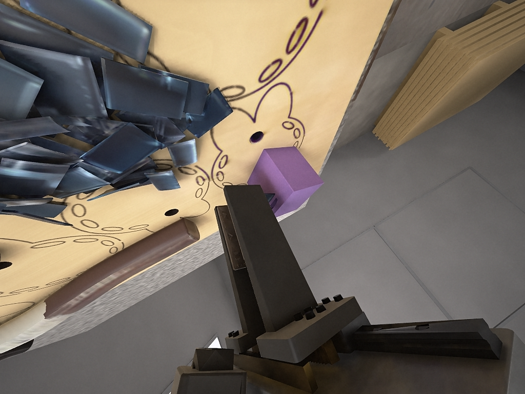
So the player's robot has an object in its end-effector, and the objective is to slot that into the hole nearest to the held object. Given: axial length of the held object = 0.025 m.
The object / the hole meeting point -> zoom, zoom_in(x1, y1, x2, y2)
zoom_in(240, 140, 340, 240)
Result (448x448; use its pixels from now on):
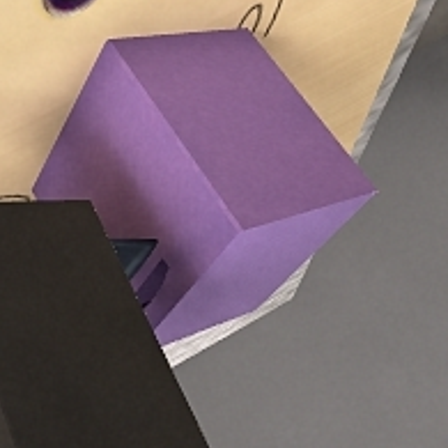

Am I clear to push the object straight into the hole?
Not yet. Swing the object's rear end 14 degrees down in the image and 4 degrees toward the camera, pivoting on its leading end. Move the object 5 mm down in the image and 2 mm away from the camera. Then slide it straight in.

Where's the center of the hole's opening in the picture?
[145, 293]

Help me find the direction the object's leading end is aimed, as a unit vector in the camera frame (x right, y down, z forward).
[0.87, 0.00, 0.49]

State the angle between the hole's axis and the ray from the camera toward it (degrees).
53 degrees

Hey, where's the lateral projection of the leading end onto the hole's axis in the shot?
[140, 295]

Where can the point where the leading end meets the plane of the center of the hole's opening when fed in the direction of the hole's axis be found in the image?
[143, 265]
